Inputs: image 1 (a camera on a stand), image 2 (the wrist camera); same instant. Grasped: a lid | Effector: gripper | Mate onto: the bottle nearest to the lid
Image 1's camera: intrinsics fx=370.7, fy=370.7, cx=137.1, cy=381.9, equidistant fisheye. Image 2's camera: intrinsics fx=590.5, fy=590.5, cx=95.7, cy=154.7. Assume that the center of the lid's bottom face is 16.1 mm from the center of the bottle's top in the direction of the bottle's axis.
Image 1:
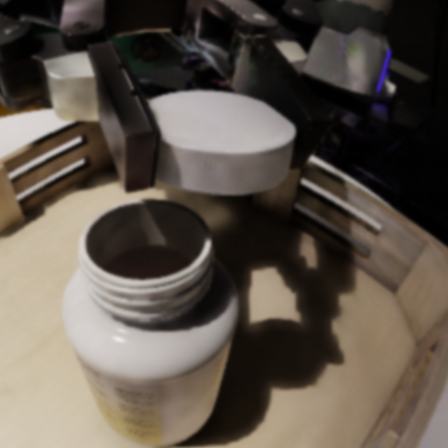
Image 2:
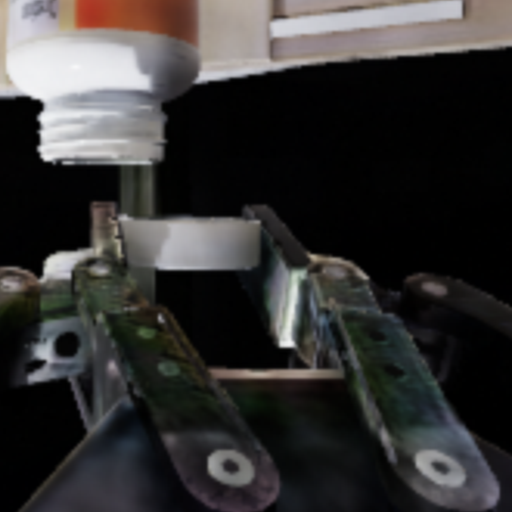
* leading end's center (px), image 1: (213, 153)
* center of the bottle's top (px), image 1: (145, 236)
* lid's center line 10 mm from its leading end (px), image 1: (214, 120)
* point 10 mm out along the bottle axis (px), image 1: (142, 205)
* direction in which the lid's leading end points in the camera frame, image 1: [0.08, 0.43, 0.90]
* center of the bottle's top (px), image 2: (102, 160)
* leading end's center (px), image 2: (184, 218)
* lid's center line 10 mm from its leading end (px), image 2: (184, 255)
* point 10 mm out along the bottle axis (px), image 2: (101, 195)
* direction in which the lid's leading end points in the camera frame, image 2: [0.02, -1.00, 0.07]
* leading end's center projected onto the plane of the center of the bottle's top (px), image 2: (184, 159)
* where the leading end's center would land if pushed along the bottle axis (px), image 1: (209, 201)
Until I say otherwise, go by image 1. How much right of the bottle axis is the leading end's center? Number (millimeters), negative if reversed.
17.4
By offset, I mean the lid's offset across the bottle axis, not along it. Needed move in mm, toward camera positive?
16.6 mm
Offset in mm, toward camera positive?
-16.6 mm
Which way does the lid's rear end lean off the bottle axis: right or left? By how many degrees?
0 deg
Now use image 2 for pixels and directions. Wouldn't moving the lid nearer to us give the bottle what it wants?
No
